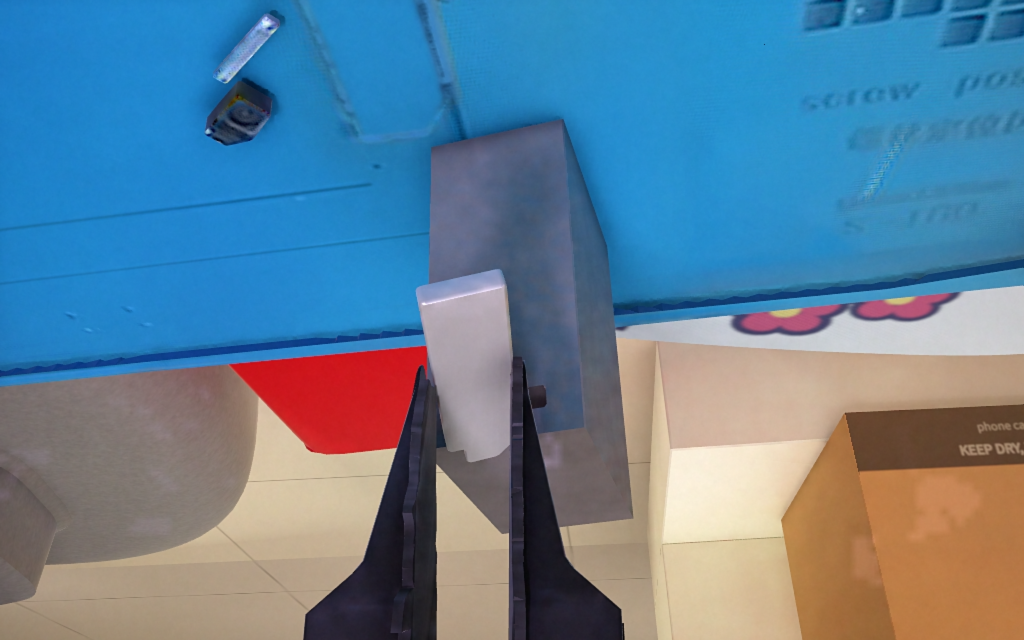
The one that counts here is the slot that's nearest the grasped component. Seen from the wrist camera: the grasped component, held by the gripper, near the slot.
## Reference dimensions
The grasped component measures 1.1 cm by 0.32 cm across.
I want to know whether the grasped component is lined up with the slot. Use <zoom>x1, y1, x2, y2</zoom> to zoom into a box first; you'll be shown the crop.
<zoom>300, 220, 690, 610</zoom>
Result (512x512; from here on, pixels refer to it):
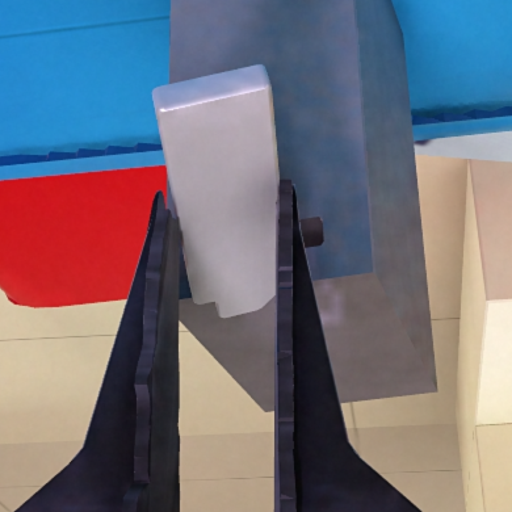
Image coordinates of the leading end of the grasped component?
(243, 303)
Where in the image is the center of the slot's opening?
(276, 237)
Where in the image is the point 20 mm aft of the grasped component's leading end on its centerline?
(228, 200)
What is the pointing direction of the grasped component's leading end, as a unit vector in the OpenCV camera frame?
[0.05, 0.64, 0.76]
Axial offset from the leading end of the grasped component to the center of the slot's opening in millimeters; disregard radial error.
3.9 mm
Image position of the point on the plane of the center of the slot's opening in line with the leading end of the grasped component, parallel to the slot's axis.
(252, 315)
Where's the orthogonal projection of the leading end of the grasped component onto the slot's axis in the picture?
(267, 223)
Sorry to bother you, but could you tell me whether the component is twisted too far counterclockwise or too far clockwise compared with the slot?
Counterclockwise
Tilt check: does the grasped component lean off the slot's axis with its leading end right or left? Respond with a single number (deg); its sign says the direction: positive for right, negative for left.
-12
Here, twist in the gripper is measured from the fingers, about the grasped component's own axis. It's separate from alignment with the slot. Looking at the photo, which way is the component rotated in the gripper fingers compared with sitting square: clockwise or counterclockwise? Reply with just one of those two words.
counterclockwise
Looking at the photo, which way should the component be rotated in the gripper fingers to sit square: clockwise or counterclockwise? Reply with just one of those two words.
clockwise
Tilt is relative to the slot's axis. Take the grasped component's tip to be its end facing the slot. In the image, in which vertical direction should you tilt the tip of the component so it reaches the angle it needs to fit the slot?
Up
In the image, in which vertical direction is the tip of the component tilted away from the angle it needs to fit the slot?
Down
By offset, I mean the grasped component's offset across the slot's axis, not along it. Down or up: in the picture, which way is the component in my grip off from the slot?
down
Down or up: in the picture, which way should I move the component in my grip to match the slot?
up
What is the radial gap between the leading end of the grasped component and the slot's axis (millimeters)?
10.3
